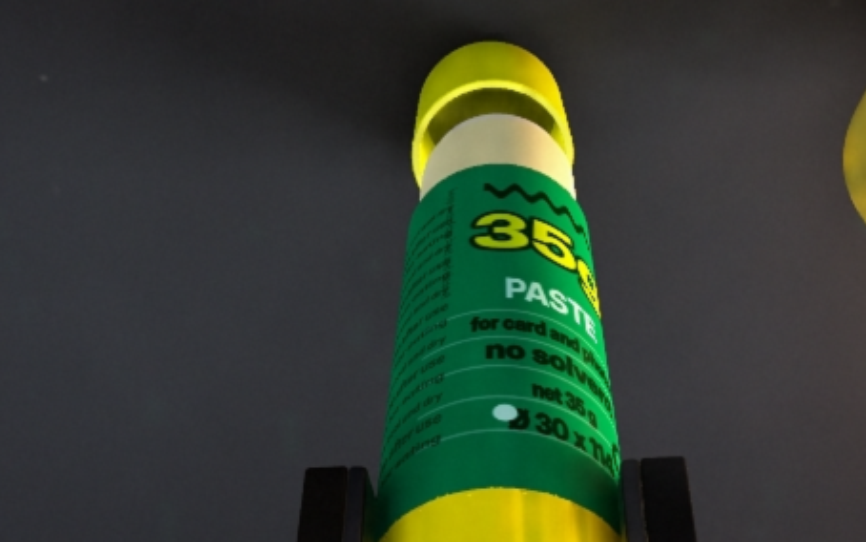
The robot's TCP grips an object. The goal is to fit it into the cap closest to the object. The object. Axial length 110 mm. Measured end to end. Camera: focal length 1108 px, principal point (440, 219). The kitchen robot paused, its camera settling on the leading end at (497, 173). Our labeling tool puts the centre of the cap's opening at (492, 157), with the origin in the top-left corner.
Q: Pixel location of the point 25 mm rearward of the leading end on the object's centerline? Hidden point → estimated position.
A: (497, 247)
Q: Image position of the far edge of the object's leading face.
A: (500, 230)
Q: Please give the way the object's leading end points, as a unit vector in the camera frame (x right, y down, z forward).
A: [0.04, -0.52, 0.85]
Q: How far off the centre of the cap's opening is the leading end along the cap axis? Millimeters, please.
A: 8.6 mm
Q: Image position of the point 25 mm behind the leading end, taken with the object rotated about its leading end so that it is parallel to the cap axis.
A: (500, 231)
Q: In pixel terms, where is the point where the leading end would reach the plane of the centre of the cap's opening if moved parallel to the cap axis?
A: (495, 156)
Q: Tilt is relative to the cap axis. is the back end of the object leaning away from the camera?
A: yes
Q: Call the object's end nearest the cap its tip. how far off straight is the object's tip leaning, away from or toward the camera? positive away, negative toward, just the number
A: -7°
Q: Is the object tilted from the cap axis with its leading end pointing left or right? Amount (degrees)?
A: 1° right
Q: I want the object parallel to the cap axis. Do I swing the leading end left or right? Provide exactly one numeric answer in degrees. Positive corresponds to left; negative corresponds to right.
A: 1
